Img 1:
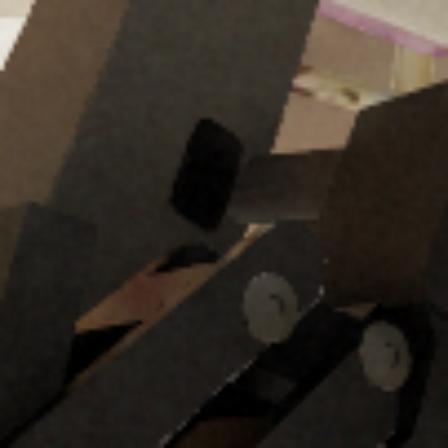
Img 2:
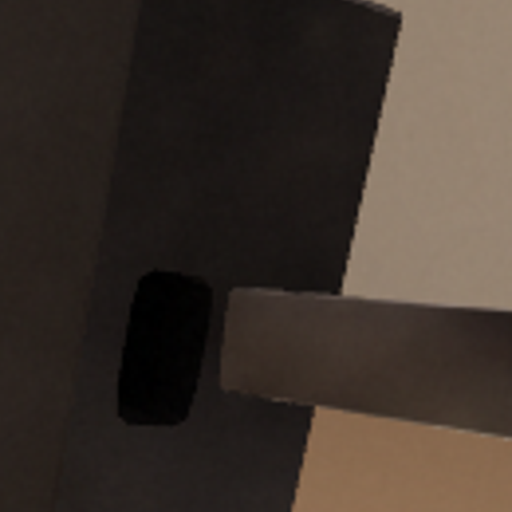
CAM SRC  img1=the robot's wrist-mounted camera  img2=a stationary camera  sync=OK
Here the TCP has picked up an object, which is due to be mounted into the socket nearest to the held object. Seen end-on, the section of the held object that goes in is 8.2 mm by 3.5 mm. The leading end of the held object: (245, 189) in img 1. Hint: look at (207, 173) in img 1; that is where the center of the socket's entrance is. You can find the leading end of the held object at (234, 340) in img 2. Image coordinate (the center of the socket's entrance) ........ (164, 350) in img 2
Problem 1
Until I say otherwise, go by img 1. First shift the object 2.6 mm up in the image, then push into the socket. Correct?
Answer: Not yet. Tilt the object's tail end 4° up in the image and 9° away from the camera, pivoting on its leading end. Then make that move, and slide it straight in.
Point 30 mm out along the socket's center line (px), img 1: (367, 140)
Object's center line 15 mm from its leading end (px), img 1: (311, 188)
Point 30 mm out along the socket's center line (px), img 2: (414, 456)
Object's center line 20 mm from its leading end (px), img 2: (435, 366)
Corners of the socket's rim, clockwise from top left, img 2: (138, 266), (218, 279), (188, 428), (110, 423)
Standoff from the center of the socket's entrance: 9.0 mm
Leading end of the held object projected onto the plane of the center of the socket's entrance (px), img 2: (168, 314)
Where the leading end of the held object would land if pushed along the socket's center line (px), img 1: (202, 197)
